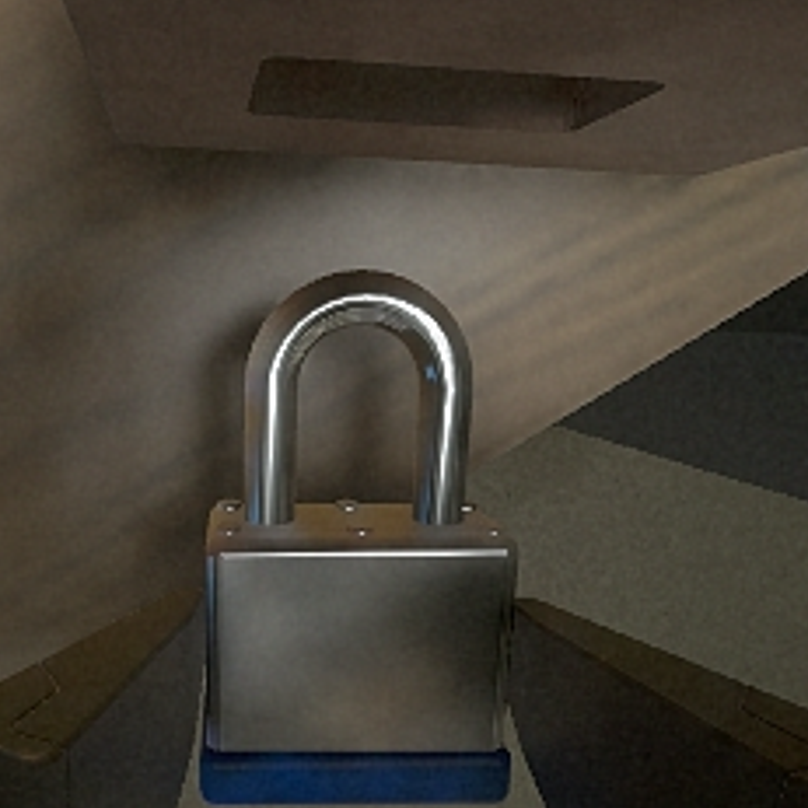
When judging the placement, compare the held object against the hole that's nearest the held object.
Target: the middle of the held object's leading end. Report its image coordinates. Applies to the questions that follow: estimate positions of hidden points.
[362, 269]

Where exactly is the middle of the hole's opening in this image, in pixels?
[437, 100]

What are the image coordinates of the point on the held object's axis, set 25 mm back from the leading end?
[355, 461]

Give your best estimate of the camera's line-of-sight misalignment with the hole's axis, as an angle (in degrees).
75°

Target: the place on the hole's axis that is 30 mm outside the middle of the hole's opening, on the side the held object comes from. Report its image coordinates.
[414, 369]

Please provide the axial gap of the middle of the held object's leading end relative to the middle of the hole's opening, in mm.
18.1 mm

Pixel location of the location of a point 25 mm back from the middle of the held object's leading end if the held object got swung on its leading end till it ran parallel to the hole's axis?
[349, 461]

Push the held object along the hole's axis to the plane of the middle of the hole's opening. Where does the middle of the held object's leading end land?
[373, 116]

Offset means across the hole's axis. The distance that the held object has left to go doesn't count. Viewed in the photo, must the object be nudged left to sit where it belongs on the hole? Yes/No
No

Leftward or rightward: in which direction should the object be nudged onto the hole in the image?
Rightward

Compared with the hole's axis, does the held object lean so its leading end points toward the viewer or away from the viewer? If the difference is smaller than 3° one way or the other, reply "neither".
neither

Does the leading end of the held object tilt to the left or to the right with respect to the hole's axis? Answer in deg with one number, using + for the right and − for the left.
-2

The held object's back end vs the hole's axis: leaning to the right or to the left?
right

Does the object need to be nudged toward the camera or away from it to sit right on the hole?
Toward it

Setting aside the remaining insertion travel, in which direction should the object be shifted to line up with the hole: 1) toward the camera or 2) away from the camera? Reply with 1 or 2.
1

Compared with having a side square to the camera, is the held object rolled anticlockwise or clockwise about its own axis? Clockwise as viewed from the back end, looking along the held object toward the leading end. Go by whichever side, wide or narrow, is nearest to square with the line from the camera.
clockwise

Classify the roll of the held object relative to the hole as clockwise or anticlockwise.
anticlockwise

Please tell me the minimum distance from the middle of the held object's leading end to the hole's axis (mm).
9.7 mm
